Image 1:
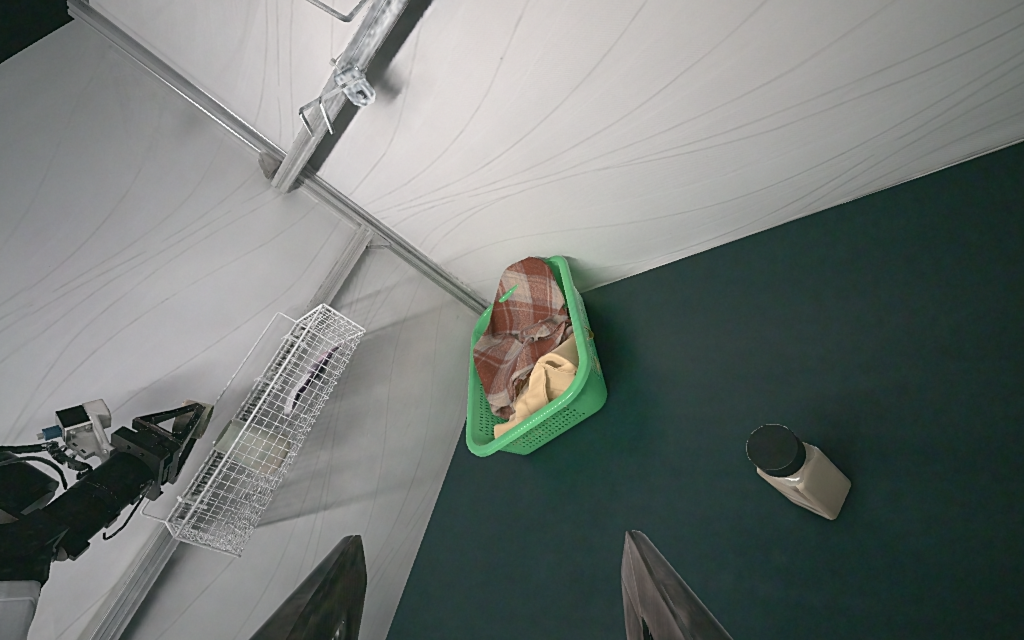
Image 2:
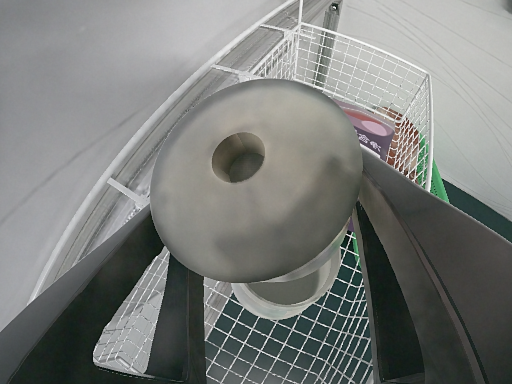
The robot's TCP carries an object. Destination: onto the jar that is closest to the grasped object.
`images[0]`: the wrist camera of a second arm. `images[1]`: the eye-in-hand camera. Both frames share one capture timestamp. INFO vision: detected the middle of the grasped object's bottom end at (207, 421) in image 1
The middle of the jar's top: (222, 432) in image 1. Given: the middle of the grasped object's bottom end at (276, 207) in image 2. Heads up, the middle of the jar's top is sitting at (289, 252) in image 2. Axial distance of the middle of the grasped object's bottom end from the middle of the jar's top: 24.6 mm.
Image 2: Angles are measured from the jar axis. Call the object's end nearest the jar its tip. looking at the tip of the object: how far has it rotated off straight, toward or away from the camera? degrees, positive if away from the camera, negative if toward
+10°
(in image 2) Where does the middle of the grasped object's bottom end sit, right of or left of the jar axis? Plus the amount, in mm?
10 mm left
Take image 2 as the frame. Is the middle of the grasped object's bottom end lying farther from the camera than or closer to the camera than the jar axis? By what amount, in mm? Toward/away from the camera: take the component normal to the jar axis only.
8 mm farther
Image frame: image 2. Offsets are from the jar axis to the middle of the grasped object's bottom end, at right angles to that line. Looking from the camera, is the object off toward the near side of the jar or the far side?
Far side
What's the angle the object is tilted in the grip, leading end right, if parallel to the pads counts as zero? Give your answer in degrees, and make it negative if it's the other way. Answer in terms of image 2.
0
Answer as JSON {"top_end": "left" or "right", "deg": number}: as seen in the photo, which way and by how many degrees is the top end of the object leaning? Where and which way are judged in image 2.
{"top_end": "left", "deg": 14}
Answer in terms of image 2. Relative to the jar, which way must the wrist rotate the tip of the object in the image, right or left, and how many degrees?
Left, 14 degrees
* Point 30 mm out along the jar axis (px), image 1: (201, 423)
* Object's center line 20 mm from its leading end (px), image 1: (191, 418)
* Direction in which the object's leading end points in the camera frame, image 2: [0.30, 0.35, 0.89]
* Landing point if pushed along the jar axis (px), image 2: (273, 229)
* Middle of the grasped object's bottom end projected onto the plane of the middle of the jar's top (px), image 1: (224, 428)
